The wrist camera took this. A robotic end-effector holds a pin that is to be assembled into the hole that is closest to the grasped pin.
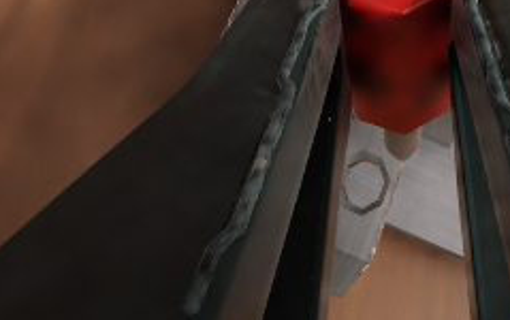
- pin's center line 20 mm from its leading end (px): [401, 97]
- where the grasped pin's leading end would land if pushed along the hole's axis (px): [403, 160]
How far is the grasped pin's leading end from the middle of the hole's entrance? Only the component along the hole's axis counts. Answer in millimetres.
Hard to tell from nearly end-on: probably 4 to 21 mm. A look from the side would help.
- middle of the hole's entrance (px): [362, 181]
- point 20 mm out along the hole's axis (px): [354, 175]
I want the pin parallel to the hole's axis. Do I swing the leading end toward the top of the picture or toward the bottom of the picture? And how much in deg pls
16 deg up
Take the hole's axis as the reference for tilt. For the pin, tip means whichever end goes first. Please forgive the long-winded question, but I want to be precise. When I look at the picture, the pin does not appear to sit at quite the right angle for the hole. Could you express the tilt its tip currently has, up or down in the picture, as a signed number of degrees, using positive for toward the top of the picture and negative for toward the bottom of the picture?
-16°
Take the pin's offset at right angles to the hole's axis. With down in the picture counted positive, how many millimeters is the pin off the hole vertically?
-3 mm
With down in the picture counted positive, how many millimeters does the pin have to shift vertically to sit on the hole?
3 mm
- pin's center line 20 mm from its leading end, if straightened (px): [401, 141]
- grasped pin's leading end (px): [402, 153]
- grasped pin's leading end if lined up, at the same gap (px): [356, 177]
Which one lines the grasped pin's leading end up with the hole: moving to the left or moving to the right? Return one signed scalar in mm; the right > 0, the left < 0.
-7
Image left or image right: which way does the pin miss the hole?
Image right
